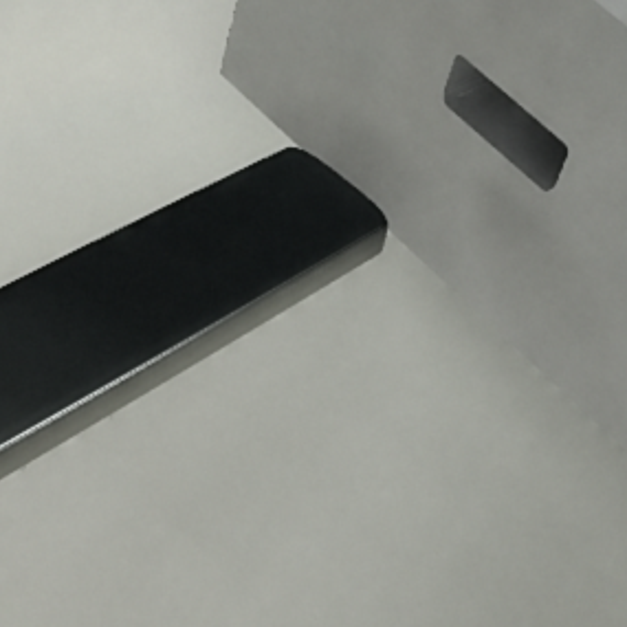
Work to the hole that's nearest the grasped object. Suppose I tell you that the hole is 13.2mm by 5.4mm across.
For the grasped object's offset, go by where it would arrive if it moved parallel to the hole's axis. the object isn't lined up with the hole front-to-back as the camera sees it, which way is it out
back, away from the camera
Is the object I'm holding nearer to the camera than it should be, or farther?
It's farther than it should be.
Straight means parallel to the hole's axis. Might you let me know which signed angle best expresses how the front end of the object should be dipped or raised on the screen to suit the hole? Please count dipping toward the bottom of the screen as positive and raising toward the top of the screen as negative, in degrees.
+3.6°
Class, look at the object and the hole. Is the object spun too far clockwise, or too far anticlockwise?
anticlockwise
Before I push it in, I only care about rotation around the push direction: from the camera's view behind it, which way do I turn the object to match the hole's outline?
Clockwise
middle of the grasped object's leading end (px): (342, 194)
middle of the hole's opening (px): (503, 124)
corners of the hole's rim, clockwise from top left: (457, 51), (570, 148), (550, 197), (440, 100)
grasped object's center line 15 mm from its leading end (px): (191, 278)
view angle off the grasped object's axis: 53.8°
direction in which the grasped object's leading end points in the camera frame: [0.61, -0.37, 0.70]
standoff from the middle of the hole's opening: 16 mm
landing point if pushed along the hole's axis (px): (483, 130)
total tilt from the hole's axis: 3.7°
